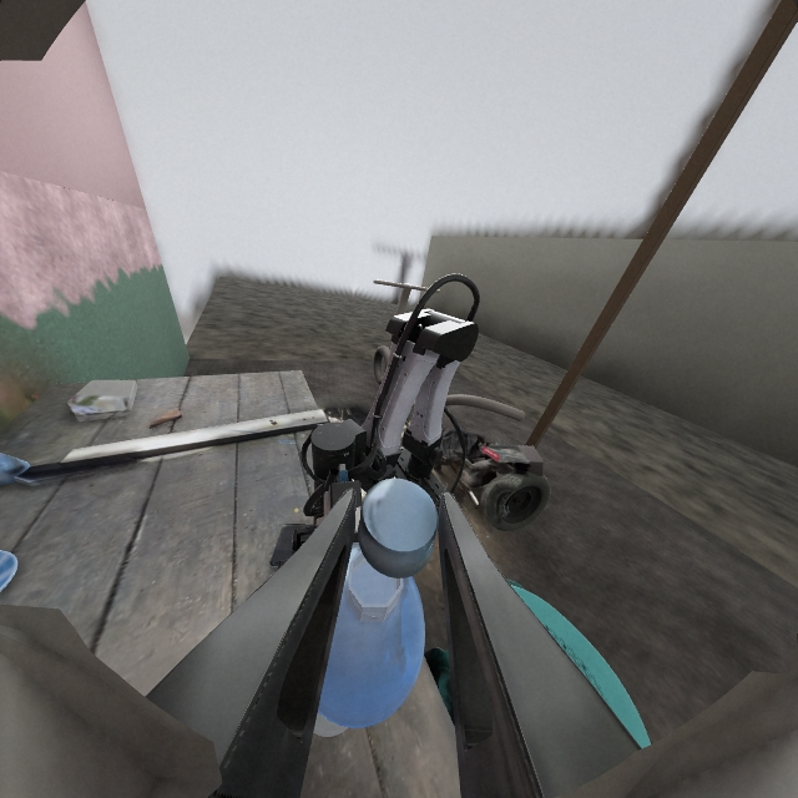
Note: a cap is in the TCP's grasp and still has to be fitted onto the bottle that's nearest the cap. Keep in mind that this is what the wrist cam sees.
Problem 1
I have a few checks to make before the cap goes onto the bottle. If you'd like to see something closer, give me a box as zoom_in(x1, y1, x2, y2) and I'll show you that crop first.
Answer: zoom_in(270, 460, 470, 660)
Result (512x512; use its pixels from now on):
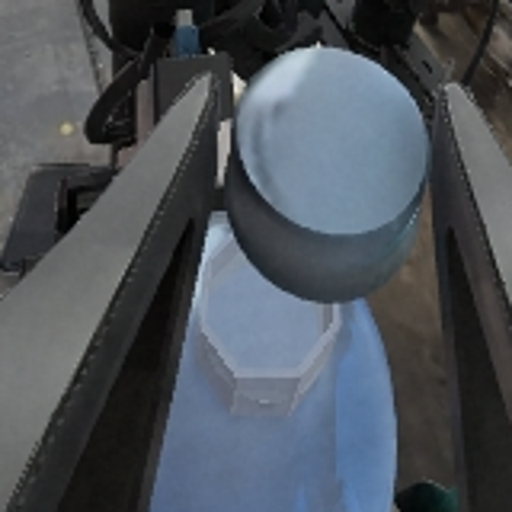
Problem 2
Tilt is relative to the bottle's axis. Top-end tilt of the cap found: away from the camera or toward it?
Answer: The top end is tilted 7° toward the camera.
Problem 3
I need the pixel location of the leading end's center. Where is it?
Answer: (322, 187)
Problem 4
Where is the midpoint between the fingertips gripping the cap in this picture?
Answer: (327, 101)
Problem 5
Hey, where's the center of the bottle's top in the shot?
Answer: (272, 290)
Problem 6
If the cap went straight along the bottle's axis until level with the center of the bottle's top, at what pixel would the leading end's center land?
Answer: (297, 272)
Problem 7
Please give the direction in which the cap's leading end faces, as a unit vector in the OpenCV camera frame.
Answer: [-0.15, 0.79, 0.60]
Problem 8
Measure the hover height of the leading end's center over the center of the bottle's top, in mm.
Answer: 29.7 mm
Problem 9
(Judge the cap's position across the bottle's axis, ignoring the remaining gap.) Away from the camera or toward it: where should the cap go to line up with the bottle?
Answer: Toward it
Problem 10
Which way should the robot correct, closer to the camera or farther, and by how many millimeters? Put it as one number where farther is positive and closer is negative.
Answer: -4.4 mm
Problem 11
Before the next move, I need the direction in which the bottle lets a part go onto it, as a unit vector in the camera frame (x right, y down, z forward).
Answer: [-0.17, 0.85, 0.49]
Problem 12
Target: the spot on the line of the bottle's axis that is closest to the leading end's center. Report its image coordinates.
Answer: (294, 204)
